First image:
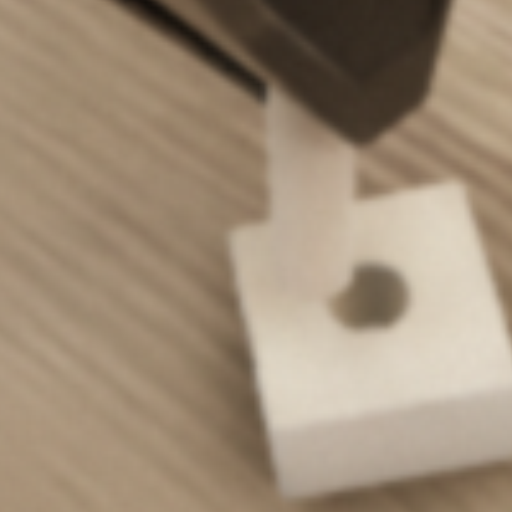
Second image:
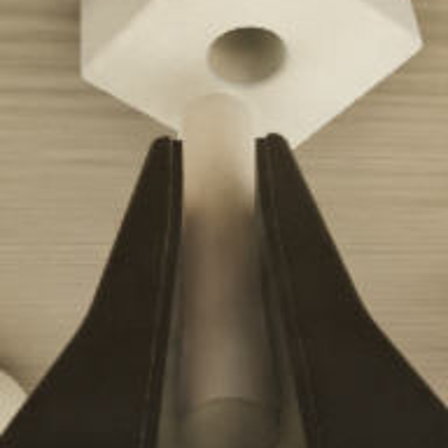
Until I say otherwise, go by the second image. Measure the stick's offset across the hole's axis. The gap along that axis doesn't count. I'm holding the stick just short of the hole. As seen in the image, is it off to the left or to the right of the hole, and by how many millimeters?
To the left, 4.5 mm
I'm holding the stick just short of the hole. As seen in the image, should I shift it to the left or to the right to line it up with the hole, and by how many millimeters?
To the right, 4.5 mm
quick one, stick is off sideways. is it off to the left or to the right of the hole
to the left
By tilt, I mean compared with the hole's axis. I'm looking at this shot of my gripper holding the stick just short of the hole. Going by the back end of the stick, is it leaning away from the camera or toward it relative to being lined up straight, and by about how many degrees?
Toward the camera, 12°
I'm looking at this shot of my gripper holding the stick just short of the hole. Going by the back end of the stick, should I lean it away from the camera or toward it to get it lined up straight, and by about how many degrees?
Away from the camera, 12°
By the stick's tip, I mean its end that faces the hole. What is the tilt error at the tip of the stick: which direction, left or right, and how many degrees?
Right, 2°
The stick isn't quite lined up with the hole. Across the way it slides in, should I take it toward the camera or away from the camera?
toward
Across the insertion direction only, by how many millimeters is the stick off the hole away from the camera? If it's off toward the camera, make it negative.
+4.1 mm
